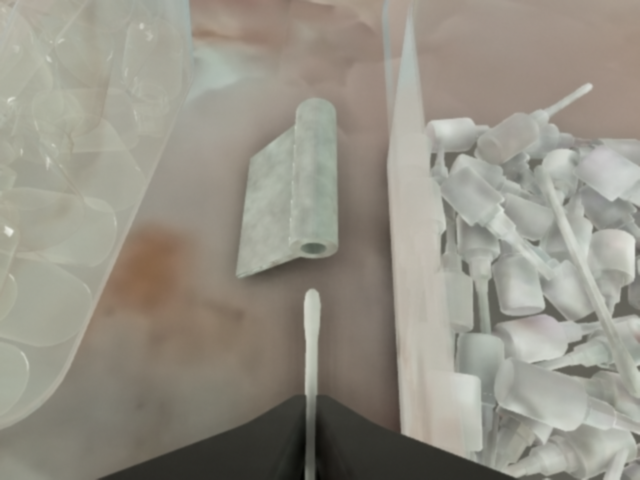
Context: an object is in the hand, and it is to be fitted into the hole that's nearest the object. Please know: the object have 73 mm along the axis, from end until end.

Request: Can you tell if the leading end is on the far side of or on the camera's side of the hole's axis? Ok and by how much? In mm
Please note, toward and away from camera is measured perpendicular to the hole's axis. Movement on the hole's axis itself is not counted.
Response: 3.4 mm to the far side
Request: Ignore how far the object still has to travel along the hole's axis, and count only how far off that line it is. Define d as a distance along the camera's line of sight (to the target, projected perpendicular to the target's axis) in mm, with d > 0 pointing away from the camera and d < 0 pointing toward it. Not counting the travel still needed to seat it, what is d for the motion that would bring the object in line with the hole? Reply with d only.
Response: -3.4
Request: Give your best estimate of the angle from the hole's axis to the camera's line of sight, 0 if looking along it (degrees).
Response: 65
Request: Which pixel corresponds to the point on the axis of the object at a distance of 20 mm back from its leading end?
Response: [311, 372]
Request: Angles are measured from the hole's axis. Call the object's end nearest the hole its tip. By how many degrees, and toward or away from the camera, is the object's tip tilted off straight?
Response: 8 degrees, toward the camera.
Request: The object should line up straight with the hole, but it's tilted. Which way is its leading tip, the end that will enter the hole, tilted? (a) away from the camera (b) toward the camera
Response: b
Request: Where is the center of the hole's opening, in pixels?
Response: [313, 248]
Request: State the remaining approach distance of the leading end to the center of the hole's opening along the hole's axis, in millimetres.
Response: 9.9 mm
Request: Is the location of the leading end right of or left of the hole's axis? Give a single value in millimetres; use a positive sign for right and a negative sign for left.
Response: -0.1
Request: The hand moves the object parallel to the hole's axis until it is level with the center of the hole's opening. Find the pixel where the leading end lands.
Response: [313, 253]
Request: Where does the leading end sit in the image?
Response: [312, 289]
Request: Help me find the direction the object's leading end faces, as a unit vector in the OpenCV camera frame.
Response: [0.00, -0.95, 0.32]
